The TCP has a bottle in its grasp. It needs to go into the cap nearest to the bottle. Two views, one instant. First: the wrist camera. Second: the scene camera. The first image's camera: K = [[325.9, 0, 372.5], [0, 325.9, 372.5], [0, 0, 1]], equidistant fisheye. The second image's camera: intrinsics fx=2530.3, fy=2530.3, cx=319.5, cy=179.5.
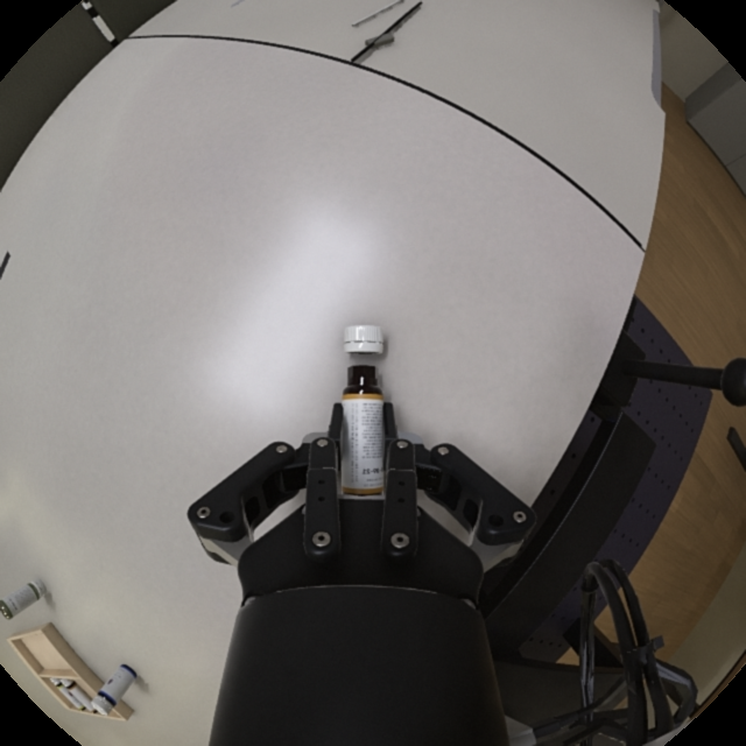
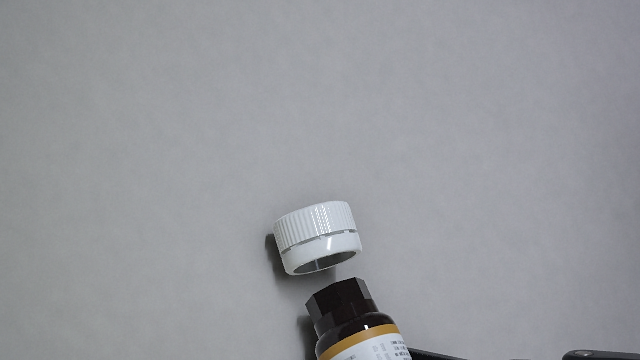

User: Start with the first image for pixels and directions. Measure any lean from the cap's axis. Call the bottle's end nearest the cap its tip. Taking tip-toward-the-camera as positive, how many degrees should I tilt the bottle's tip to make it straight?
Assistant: 9 degrees
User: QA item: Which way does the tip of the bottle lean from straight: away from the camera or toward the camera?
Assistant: The tip leans 9° away from the camera.
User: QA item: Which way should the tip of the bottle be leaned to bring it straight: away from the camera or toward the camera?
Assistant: The tip should be leaned 9° toward the camera.
